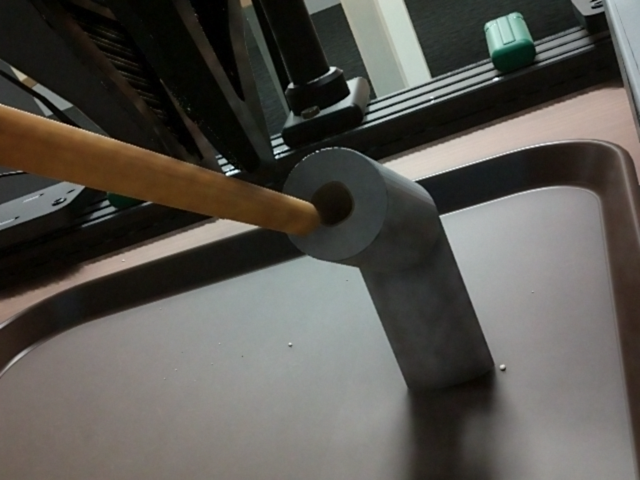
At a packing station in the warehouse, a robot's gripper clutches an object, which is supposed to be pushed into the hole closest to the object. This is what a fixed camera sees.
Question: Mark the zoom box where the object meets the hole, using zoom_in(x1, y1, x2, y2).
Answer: zoom_in(210, 160, 370, 320)
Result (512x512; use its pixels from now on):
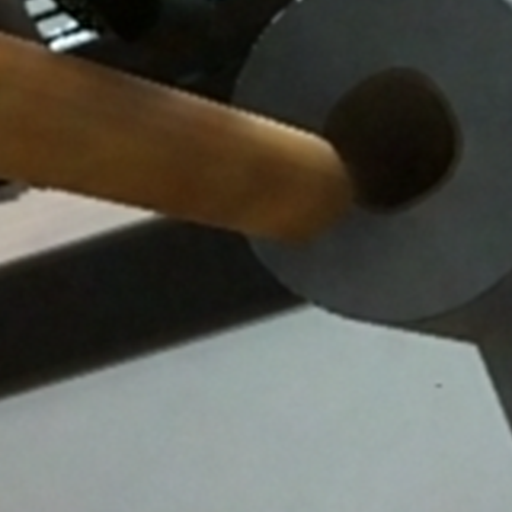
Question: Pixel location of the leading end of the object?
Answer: x=309, y=191
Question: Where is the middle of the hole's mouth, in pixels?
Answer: x=392, y=141
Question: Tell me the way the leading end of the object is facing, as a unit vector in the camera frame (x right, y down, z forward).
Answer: [0.34, 0.08, 0.94]
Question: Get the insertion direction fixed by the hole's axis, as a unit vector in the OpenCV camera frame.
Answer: [0.34, 0.08, 0.94]
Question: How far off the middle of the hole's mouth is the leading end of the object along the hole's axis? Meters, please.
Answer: 0.0106 m
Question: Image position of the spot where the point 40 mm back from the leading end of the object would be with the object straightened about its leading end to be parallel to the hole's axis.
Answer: x=79, y=124
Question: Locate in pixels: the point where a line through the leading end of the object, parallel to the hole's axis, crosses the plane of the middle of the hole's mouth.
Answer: x=359, y=205
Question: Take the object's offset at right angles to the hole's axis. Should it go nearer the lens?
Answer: Yes
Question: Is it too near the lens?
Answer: No
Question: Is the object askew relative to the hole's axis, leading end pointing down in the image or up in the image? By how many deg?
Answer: up, 0.4°
